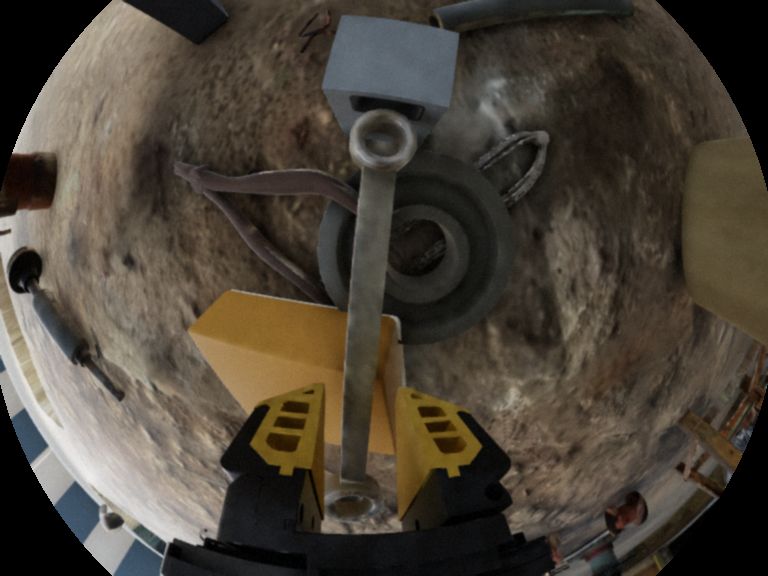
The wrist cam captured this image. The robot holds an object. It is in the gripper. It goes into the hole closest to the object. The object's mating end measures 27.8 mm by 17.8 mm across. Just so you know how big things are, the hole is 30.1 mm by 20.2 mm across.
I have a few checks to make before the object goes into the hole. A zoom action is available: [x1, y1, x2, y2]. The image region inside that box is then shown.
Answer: [170, 40, 490, 360]
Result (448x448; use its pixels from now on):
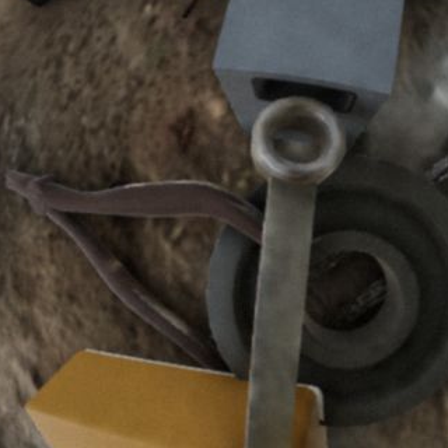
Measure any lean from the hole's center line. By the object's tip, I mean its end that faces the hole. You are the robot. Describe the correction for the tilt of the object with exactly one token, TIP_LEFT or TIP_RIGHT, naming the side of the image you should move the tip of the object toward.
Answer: TIP_RIGHT
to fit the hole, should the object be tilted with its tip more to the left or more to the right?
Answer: right
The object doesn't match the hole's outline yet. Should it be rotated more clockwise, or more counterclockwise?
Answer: It should be rotated more counterclockwise.
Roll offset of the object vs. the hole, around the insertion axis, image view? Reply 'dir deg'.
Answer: cw 8
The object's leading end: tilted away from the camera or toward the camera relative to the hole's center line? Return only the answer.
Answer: away
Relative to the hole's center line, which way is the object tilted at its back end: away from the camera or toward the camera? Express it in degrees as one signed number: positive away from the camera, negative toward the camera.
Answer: -8
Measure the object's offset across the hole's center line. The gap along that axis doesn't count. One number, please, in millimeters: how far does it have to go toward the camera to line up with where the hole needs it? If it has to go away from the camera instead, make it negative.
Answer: -2.5 mm
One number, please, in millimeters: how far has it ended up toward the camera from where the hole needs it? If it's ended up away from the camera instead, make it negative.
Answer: +2.5 mm
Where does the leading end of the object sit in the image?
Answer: (300, 105)
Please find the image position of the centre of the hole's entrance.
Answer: (303, 95)
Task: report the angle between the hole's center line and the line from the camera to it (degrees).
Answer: 69
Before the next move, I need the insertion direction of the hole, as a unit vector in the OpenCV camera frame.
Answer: [0.16, -0.94, -0.29]
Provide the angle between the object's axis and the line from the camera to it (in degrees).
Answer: 62
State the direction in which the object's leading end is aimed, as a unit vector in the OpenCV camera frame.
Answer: [0.08, -0.99, -0.15]
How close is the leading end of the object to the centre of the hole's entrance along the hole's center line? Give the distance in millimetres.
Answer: 4.6 mm
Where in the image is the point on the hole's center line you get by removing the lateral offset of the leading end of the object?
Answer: (301, 108)
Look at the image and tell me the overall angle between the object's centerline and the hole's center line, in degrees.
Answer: 9
